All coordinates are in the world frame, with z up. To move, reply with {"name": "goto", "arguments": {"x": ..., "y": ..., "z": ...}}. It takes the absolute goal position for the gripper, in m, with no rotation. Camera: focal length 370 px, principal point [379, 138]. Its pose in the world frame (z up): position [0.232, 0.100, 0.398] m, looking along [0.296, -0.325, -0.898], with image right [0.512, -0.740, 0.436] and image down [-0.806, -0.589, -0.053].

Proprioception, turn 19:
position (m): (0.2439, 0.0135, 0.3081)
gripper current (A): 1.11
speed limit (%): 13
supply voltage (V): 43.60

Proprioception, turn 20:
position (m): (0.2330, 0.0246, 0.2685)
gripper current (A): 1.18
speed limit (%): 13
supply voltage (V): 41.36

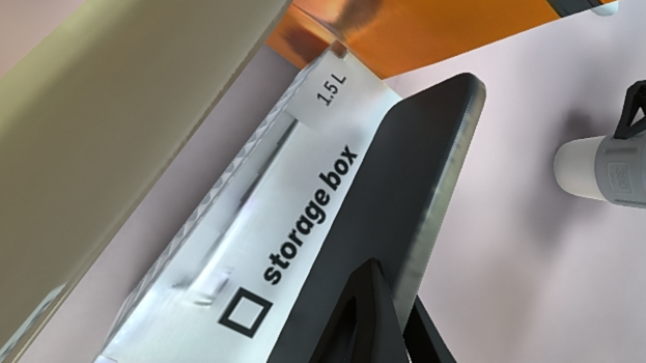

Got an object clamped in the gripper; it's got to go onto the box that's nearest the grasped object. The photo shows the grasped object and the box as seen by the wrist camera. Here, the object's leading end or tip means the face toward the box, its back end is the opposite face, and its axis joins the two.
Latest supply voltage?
41.36 V
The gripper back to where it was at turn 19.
{"name": "goto", "arguments": {"x": 0.2439, "y": 0.0135, "z": 0.3081}}
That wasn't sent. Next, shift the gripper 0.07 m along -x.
{"name": "goto", "arguments": {"x": 0.1630, "y": 0.0246, "z": 0.2685}}
